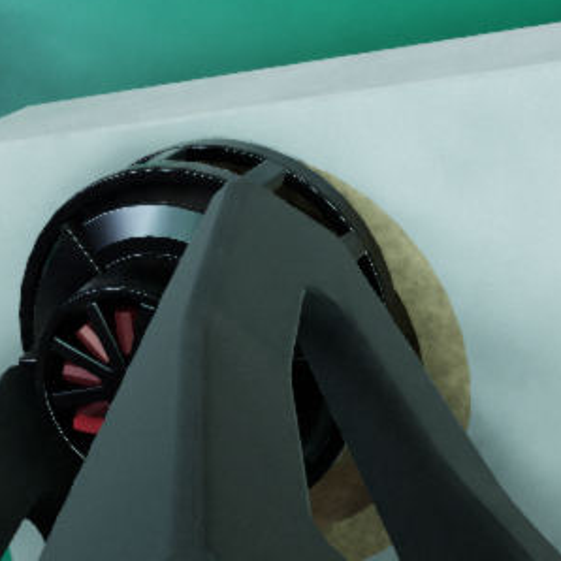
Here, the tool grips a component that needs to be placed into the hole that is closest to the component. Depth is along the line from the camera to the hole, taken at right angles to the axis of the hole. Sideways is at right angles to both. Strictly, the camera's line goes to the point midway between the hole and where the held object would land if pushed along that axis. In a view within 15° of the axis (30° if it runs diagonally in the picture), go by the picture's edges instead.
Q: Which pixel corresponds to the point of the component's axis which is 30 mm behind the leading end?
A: (110, 406)

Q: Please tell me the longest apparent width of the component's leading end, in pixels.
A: 347 px

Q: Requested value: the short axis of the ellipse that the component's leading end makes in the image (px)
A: 296 px

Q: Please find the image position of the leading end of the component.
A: (231, 304)

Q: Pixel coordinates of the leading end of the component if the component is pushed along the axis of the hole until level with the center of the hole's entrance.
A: (234, 302)

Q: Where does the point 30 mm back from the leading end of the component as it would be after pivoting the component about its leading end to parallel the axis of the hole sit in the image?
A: (107, 404)

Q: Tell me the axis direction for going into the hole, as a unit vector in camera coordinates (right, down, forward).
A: [0.47, -0.24, 0.85]

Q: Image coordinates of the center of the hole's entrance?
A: (249, 365)

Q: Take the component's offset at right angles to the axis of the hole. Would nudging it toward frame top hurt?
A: Yes

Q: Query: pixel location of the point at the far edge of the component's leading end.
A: (125, 397)
